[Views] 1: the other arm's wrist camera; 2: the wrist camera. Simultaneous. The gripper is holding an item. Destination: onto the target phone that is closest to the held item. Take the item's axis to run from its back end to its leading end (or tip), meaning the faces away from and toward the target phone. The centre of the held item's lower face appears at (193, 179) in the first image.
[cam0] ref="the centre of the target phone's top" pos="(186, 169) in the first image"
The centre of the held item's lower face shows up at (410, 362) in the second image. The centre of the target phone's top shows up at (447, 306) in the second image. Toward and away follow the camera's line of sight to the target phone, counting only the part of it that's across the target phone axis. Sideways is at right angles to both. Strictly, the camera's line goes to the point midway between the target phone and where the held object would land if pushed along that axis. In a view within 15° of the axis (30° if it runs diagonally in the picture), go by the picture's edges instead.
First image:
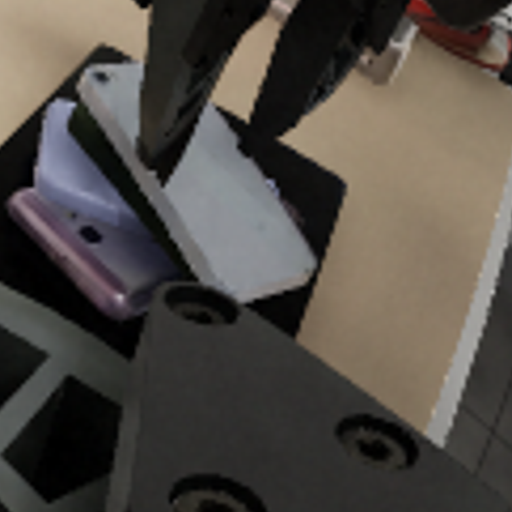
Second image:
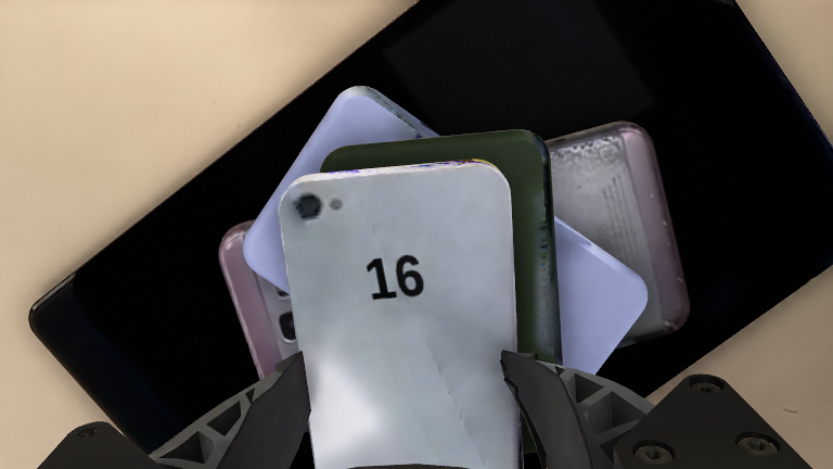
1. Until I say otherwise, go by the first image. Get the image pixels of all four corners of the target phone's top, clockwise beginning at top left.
(66, 102), (172, 93), (306, 240), (201, 264)
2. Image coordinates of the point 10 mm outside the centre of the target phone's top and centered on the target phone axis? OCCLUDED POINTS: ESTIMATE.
(197, 148)
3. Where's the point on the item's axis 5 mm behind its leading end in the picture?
(199, 169)
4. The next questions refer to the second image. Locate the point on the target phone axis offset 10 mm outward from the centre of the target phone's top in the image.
(449, 315)
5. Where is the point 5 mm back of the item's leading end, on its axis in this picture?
(410, 371)
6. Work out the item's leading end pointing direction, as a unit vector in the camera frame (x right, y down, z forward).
[-0.02, -0.27, 0.96]
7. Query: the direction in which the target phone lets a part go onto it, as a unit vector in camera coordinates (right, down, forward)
[-0.02, -0.15, 0.99]
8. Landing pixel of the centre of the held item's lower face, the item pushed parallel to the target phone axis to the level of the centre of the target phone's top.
(410, 354)
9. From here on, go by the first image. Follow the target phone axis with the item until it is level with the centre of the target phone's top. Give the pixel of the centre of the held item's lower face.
(185, 194)
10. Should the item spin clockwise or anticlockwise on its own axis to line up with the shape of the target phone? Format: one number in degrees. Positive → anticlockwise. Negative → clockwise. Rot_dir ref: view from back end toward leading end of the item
0
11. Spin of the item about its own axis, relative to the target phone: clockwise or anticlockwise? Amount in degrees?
0°
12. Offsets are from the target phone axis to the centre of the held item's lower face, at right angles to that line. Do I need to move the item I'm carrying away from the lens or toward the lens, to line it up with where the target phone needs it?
I need to move it away from the lens.
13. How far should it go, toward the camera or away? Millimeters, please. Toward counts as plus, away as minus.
-17 mm
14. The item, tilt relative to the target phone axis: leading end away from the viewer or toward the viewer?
Away
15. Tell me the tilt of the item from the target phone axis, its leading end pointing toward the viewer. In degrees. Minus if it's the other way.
-5
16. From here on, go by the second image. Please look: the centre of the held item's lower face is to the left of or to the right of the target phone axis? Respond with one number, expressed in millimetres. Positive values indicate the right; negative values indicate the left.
-12
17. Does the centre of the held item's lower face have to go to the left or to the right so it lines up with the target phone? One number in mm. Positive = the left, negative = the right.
-12
